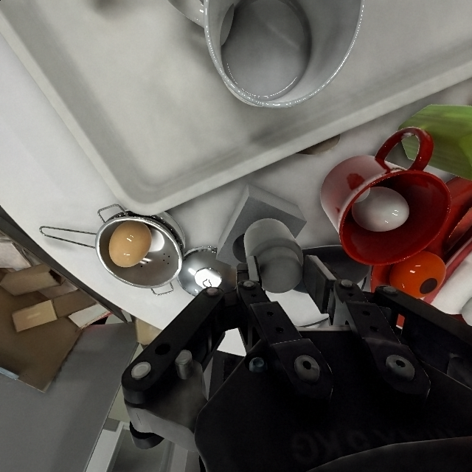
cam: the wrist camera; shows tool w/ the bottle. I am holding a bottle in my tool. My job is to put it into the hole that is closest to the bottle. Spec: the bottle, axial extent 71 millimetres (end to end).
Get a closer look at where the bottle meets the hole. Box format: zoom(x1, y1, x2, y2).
zoom(170, 140, 370, 340)
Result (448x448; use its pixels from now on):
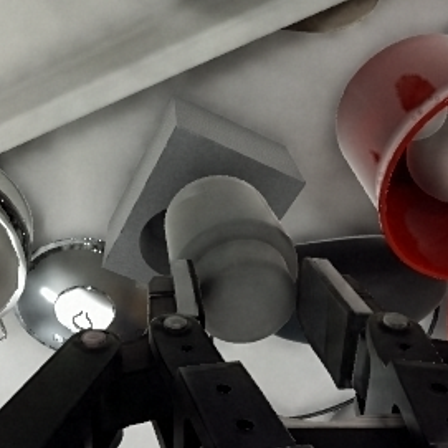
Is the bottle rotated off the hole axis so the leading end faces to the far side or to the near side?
far side
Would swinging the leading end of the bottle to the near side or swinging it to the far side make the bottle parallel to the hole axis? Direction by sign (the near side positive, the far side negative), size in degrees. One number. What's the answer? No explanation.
10
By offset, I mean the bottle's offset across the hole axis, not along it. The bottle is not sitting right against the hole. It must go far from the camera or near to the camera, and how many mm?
Far from the camera, by 23 mm.
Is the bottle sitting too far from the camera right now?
No
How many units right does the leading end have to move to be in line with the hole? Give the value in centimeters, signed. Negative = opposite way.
-1.5
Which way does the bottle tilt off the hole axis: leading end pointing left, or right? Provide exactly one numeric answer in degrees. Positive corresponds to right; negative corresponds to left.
-3
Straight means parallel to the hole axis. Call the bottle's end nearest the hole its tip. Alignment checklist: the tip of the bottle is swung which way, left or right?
left
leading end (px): [215, 220]
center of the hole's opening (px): [185, 243]
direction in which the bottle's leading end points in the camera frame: [-0.01, -0.33, 0.94]
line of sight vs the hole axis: 33°
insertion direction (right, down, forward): [0.02, -0.50, 0.87]
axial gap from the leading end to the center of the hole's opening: 2.1 cm
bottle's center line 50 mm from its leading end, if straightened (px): [229, 293]
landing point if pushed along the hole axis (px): [211, 198]
